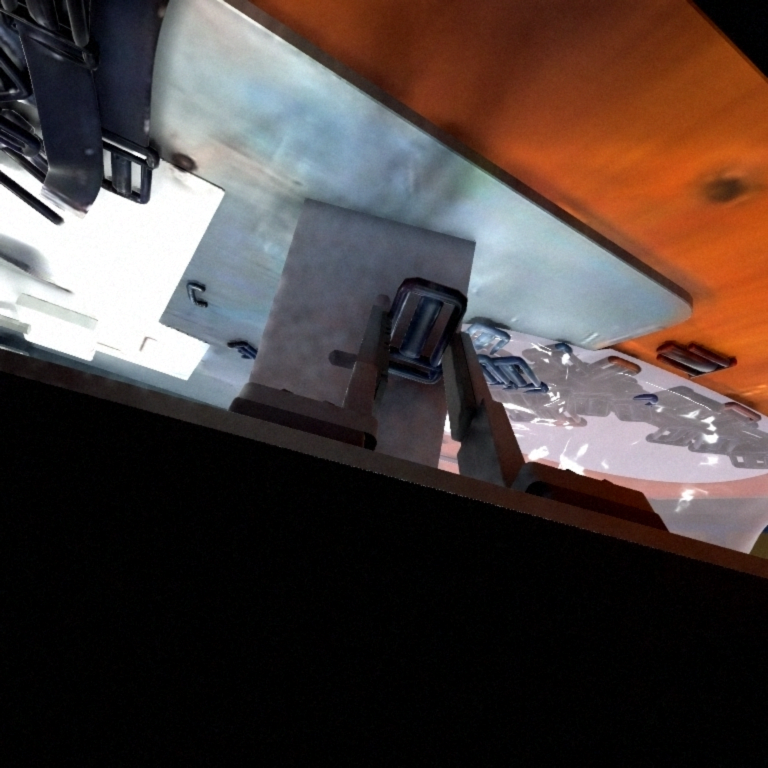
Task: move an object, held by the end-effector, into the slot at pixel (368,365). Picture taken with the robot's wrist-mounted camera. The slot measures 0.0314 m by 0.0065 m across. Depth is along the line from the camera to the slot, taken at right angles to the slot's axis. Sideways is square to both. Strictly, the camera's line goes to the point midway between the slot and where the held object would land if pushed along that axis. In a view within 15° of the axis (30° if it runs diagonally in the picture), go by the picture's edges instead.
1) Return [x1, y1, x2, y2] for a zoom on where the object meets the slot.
[270, 230, 500, 460]
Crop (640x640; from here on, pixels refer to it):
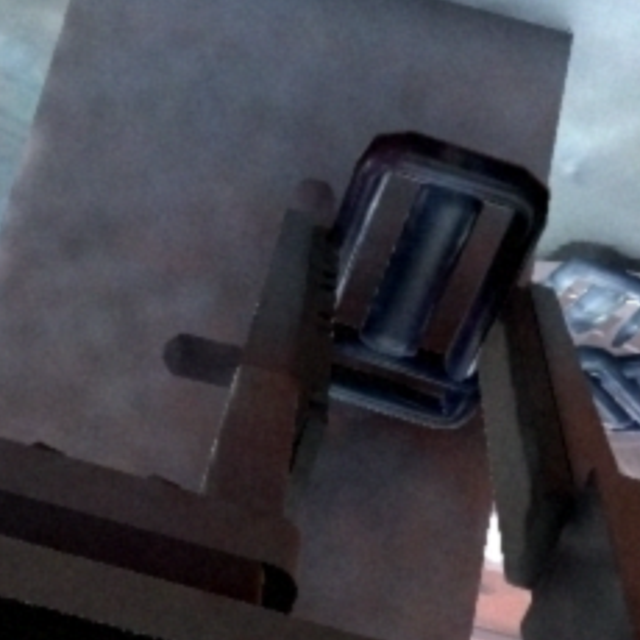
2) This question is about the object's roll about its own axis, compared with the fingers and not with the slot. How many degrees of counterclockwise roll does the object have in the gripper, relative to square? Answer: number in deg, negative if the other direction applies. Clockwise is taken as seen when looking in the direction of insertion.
-1
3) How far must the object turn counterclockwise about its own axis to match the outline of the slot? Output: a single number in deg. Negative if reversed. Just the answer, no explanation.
2
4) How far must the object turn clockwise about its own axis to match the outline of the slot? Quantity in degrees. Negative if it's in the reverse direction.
-2
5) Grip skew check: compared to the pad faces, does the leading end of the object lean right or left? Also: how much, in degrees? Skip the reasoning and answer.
0 degrees
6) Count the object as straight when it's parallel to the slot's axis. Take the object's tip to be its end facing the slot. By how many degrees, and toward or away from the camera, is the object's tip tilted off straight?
25 degrees, toward the camera.
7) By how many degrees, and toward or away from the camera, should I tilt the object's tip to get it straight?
25 degrees, away from the camera.
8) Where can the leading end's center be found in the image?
(361, 401)
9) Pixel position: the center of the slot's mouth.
(272, 376)
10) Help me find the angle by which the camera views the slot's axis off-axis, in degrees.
21 degrees
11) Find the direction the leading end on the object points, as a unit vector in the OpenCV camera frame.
[-0.26, 0.65, 0.71]
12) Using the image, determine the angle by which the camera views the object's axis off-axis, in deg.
46 degrees
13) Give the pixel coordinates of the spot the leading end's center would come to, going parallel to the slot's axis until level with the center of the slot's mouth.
(357, 410)
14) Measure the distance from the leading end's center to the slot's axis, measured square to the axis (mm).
12.8 mm
